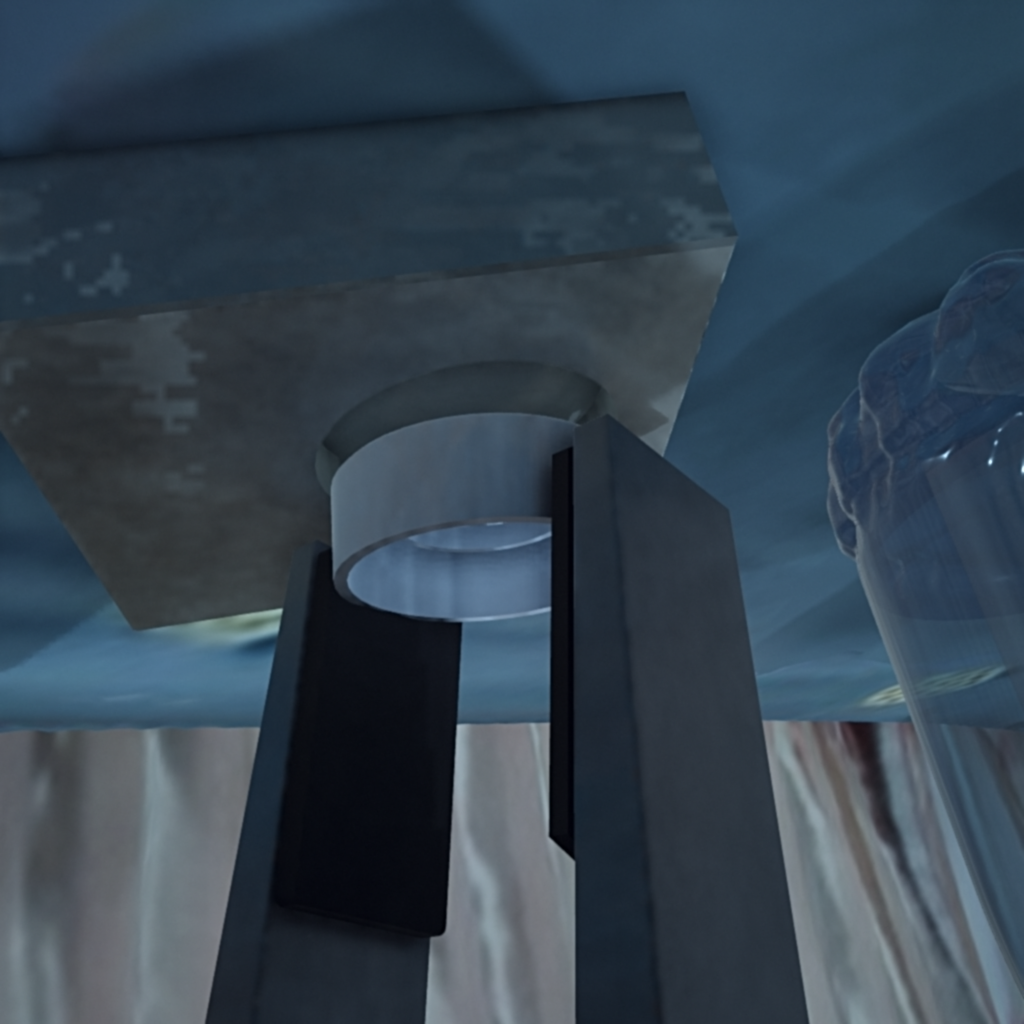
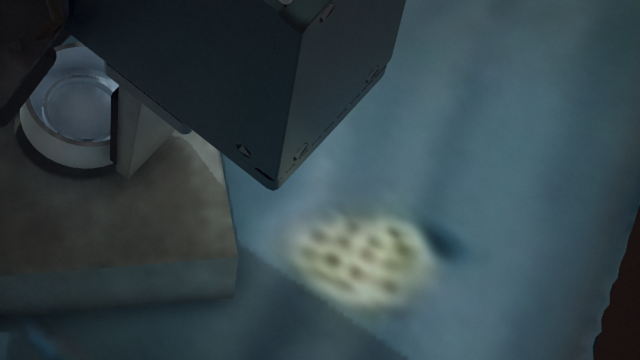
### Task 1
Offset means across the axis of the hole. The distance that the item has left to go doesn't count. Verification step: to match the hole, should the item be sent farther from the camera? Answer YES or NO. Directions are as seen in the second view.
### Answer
NO

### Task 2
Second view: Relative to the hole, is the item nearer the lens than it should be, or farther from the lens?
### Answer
Farther

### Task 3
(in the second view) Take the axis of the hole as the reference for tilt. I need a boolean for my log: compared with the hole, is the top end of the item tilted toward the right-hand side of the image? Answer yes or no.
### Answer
yes

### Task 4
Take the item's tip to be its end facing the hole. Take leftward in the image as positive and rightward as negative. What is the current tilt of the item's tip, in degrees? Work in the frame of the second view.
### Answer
6°

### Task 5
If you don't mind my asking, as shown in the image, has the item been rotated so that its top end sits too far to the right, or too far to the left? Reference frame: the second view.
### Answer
Its top end sits 6° too far to the right.

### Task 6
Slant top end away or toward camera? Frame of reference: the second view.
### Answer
away
